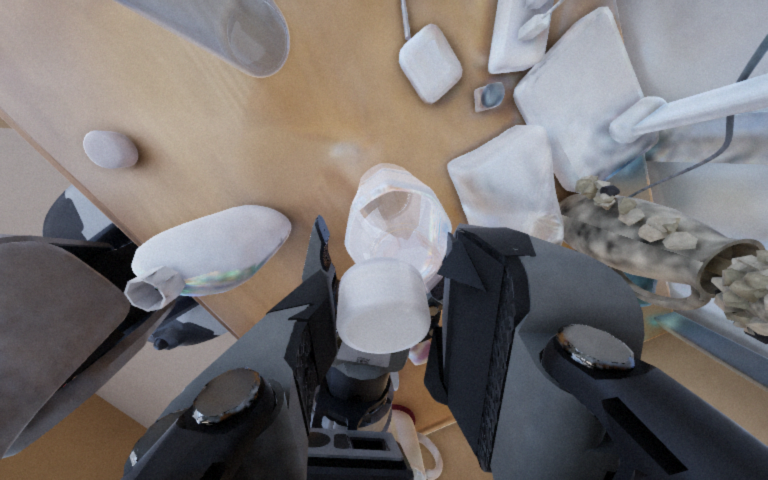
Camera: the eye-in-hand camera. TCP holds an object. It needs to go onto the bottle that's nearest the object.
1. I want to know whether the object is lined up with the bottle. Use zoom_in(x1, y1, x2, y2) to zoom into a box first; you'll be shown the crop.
zoom_in(310, 190, 520, 400)
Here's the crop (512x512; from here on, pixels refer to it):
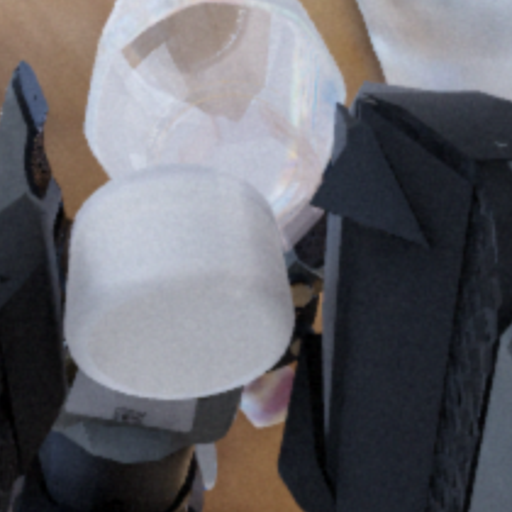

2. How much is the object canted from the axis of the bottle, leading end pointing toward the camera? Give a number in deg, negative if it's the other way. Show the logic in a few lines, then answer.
Leading end at [174, 238]
10 mm back along its center line: [178, 295]
If it were straight, that would be at [177, 278]
The difference has a component of 18.5 px away from the camera
At about 6.39 px/mm, that's 18.5 / 6.39 = 2.9 mm
Its back end leans asin(2.9 / 10) = 17° that way, so its leading end points toward the camera
Answer: 17

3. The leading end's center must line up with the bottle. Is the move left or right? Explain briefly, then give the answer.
Leading end at [174, 238], bottle at [254, 197]
Gap along the axis ≈ 10.7 mm
Pushed straight on, it lands at [172, 203]
Its miss has a component of 81.3 px left
Scale that way ≈ 6.12 px/mm
Offset = 81.3 / 6.12 = 13.3 mm
Answer: Right

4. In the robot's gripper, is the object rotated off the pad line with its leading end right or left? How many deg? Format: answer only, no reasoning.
0 degrees
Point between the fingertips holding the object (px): [175, 247]
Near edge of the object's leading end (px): [153, 163]
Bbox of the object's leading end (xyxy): [71, 161, 276, 300]
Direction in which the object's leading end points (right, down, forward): [-0.05, -0.61, 0.79]
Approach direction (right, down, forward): [-0.04, -0.35, 0.94]
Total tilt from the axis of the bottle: 17 degrees
